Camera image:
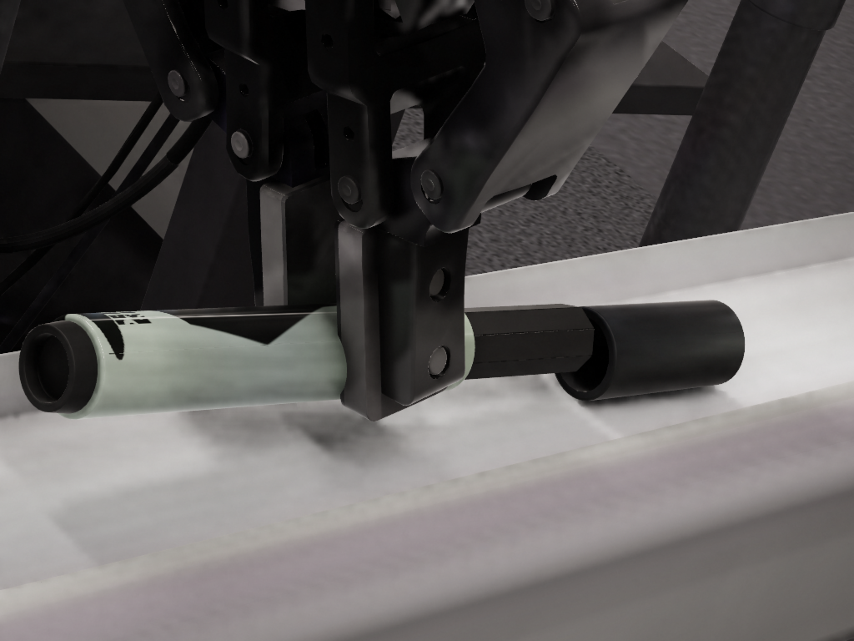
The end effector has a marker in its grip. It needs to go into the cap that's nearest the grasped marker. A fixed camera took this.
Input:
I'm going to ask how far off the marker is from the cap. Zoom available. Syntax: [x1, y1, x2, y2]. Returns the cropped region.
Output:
[400, 230, 650, 480]
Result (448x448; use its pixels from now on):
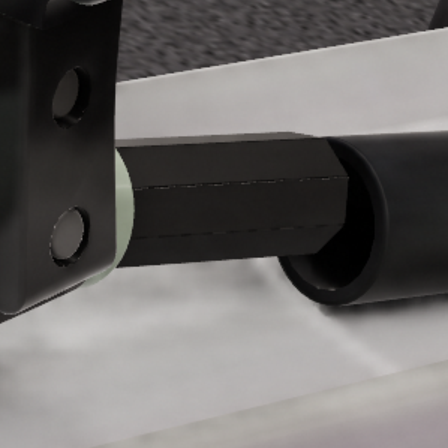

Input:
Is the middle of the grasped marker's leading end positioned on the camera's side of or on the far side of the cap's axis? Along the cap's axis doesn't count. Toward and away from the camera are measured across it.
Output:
camera's side

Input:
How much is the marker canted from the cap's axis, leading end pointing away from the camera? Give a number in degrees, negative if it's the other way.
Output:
6

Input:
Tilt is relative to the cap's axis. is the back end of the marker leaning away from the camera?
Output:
no

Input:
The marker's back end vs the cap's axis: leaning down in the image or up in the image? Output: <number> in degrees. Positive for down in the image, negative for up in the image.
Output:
-1

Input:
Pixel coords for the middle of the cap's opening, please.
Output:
(326, 221)

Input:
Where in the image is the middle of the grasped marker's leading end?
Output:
(301, 192)

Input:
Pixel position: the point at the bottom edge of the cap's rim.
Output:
(331, 290)

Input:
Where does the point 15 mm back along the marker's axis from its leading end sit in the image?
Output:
(211, 197)

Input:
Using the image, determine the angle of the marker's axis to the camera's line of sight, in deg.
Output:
40

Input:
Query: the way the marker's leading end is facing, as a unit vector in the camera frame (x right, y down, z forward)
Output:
[0.68, -0.03, 0.73]

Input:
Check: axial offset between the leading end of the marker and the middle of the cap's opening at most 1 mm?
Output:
no

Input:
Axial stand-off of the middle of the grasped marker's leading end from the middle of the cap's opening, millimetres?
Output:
5.3 mm

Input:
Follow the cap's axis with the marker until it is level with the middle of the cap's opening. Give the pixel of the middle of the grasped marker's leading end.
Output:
(336, 189)

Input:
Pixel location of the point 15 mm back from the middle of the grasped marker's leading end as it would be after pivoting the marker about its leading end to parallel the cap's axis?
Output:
(201, 200)
